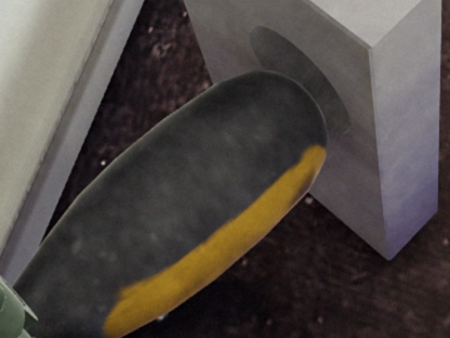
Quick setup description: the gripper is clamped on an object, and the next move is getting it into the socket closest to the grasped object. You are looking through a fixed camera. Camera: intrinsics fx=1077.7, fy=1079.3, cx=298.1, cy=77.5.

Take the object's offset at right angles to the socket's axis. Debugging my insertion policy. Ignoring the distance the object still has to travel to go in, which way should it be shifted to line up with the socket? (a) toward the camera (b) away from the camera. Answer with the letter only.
a
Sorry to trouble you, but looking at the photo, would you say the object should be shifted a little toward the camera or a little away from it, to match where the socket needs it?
toward
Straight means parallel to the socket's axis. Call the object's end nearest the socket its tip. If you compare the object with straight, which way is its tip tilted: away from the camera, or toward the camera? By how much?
Away from the camera, 4 degrees
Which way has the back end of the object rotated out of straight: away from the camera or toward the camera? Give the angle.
Toward the camera, 4°
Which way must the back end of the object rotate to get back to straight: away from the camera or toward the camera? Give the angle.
Away from the camera, 4°
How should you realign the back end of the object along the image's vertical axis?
Tilt it down
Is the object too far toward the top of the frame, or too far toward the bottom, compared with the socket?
Too far toward the bottom
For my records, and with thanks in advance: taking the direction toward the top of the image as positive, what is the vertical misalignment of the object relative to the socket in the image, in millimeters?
-4 mm
